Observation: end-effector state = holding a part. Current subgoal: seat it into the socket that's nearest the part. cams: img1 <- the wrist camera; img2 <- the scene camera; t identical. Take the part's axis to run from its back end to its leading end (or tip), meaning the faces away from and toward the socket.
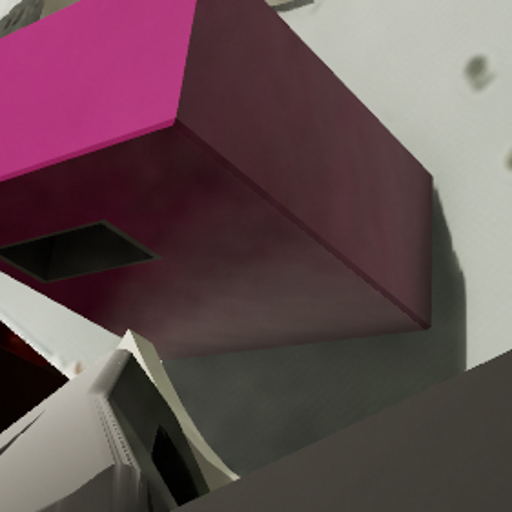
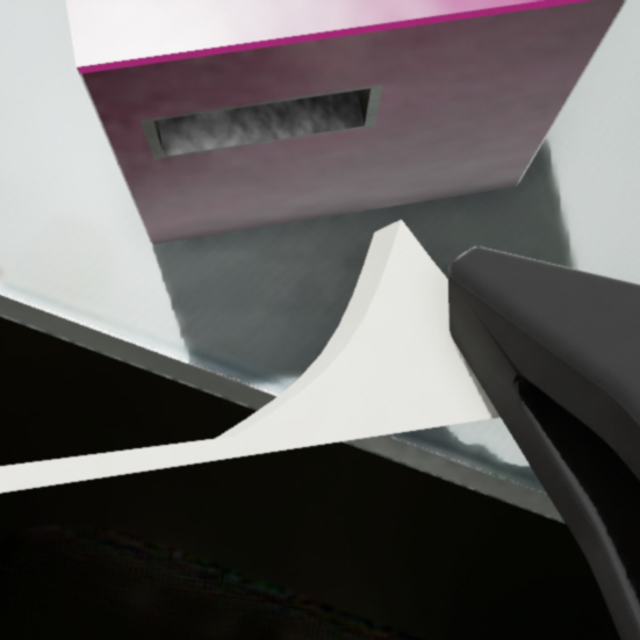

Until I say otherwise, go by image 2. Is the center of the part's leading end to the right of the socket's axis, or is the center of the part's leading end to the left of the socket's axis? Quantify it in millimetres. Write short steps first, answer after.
Leading end at (388, 225), socket at (264, 123)
Gap along the axis ≈ 13.7 mm
Pushed straight in, it lands at (368, 124)
Its miss has a component of 102.1 px right
Scale that way ≈ 7.94 px/mm
Offset = 102.1 / 7.94 = 12.9 mm
=> right, 12.9 mm
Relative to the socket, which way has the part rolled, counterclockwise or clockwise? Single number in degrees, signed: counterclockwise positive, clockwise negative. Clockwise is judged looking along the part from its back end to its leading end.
-17
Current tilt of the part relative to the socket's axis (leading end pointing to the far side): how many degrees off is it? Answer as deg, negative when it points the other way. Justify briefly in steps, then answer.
Leading end at (388, 225)
20 mm back along its center line: (410, 381)
If it were straight, that would be at (418, 379)
The difference has a component of 2.4 px to the far side
At about 1.06 px/mm, that's 2.4 / 1.06 = 2.3 mm
Its back end leans asin(2.3 / 20) = 7° that way, so its leading end points to the near side
=> -7
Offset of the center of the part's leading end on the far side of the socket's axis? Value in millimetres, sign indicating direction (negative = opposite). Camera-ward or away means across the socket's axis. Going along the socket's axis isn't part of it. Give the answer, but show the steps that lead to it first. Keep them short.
Image 2: leading end at (388, 225), socket at (264, 123)
Image 1: leading end at (141, 336), socket at (71, 254)
Let g be the gap along the axis, d the offset away from image 2's camera, and s the offset to the right in image 2
s ≈ 12.9 mm
In image 2 it looks 15.2 mm out along the axis: 0.94 g + 0.34 d - 0.01 s = 15.2
In image 1 it looks 13.3 mm across the axis (right is positive): 0.81 d + 0.58 s = 13.3
Solving: g = 13.7 mm, d = 7.2 mm
=> 7.2
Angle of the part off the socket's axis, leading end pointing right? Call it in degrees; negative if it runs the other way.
3
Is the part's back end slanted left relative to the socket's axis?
yes
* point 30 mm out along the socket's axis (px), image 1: (32, 431)
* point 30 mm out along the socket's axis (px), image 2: (307, 360)
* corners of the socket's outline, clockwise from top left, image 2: (153, 120), (370, 88), (364, 126), (164, 156)
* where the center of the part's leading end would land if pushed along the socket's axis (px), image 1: (155, 256)
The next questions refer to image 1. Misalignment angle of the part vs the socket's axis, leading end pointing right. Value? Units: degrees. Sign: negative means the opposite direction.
-3
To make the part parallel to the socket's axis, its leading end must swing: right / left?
right
